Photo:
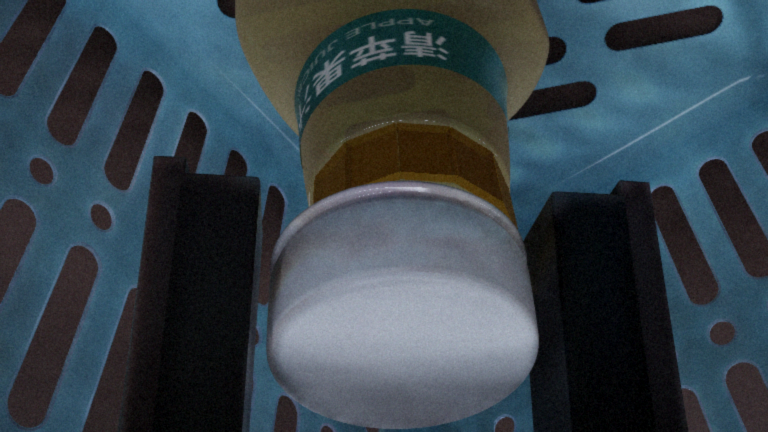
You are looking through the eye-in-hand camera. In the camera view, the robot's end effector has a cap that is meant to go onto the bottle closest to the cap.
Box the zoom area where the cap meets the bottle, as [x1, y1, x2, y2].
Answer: [210, 32, 610, 432]
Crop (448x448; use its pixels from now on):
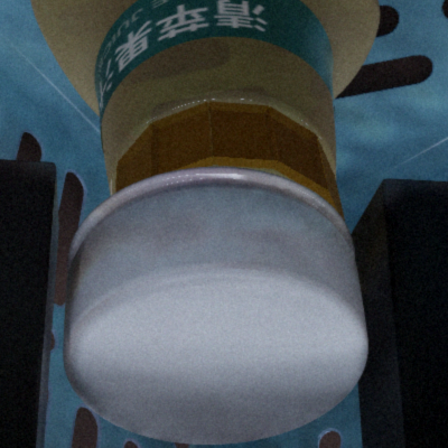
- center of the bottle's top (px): (228, 249)
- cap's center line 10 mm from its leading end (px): (214, 325)
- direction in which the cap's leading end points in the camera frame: [-0.03, -0.72, 0.69]
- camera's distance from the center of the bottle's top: 13.7 cm
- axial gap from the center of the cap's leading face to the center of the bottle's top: 3.2 mm
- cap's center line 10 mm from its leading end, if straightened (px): (214, 320)
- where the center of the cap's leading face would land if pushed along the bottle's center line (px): (210, 250)
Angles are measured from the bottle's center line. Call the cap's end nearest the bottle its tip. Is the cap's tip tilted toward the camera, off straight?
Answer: Yes.
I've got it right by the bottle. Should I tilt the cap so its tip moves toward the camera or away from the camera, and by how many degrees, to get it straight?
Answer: Tip away from the camera, 6°
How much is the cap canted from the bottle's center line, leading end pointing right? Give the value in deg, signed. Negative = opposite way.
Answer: 1
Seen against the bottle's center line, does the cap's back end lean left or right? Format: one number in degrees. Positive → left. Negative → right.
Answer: 1
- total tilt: 6 degrees
